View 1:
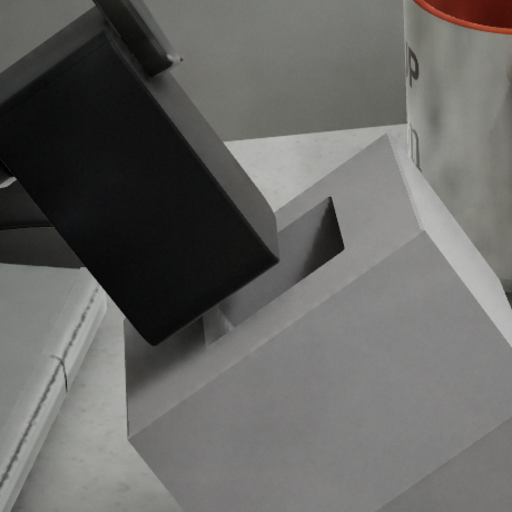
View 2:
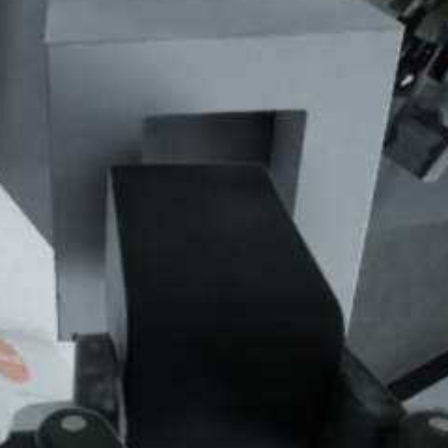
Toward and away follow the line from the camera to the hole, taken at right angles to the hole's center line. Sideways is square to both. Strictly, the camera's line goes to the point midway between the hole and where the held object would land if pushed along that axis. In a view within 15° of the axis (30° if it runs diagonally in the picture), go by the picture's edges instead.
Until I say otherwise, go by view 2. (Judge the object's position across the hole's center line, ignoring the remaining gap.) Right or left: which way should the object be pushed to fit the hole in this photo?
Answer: It should be pushed to the right.
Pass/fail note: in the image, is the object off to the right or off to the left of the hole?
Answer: Off to the left
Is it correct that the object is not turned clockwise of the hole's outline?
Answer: No
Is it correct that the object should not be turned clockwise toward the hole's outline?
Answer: Yes
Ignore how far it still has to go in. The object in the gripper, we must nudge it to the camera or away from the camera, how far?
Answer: To the camera, 2.4 mm.
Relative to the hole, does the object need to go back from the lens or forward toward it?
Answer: Forward toward the lens, 2.4 mm.
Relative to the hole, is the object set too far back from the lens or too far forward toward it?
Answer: Too far back from the lens, 2.4 mm.
